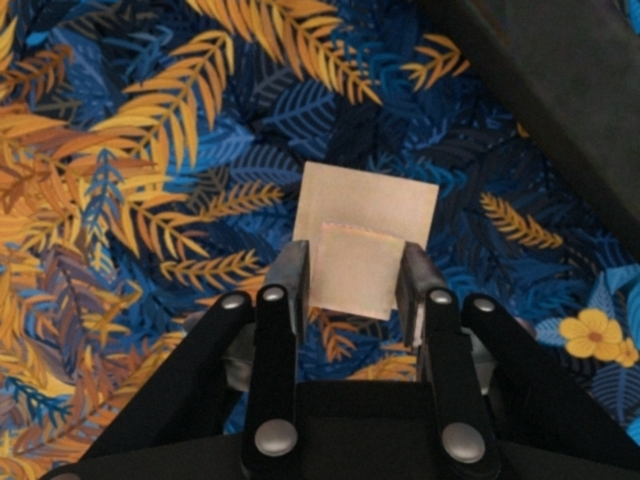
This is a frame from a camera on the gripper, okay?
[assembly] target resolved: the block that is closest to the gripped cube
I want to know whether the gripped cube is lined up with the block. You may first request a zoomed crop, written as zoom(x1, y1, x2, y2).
zoom(220, 100, 520, 400)
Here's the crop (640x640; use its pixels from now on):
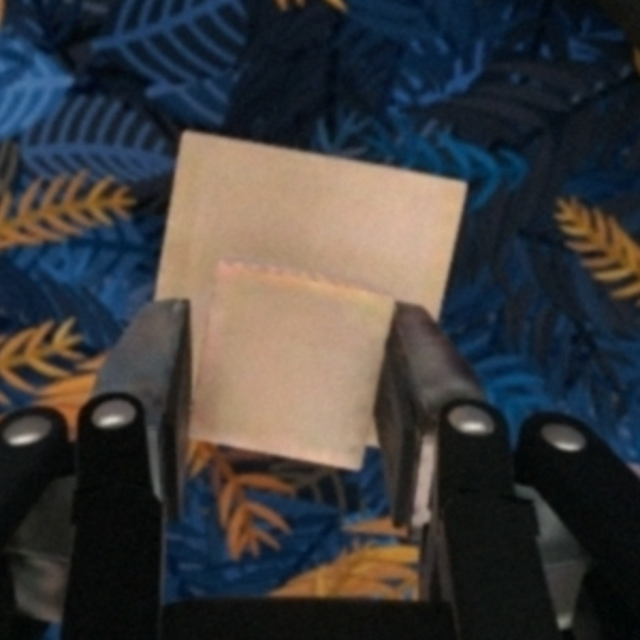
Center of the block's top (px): [299, 297]
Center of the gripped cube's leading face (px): [286, 340]
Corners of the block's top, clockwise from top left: [181, 130], [470, 182], [409, 453], [135, 409]
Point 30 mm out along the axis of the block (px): [318, 328]
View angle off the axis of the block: 12 deg
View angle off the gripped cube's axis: 9 deg
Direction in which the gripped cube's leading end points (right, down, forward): [0.06, -0.11, 0.99]

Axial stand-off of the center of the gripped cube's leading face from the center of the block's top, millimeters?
Unclear when looking along the axis: roughly 2 to 22 mm. A side view would help.
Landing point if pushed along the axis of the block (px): [279, 324]
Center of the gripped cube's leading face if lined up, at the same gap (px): [308, 311]

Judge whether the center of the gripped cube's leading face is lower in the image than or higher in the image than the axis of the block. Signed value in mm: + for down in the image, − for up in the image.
5.8

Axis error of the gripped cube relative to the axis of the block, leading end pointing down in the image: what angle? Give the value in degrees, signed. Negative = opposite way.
4

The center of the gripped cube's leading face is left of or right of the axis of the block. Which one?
Left

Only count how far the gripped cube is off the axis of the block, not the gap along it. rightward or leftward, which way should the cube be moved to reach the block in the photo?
rightward

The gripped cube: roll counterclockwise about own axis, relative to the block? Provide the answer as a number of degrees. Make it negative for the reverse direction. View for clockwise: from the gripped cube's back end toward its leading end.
0

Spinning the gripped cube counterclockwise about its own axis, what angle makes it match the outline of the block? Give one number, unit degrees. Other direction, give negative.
0

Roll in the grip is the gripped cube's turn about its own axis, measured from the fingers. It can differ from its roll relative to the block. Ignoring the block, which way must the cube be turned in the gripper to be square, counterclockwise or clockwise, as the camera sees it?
It must be turned counterclockwise in the gripper.

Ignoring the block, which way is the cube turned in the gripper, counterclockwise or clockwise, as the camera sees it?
It's turned clockwise in the gripper.
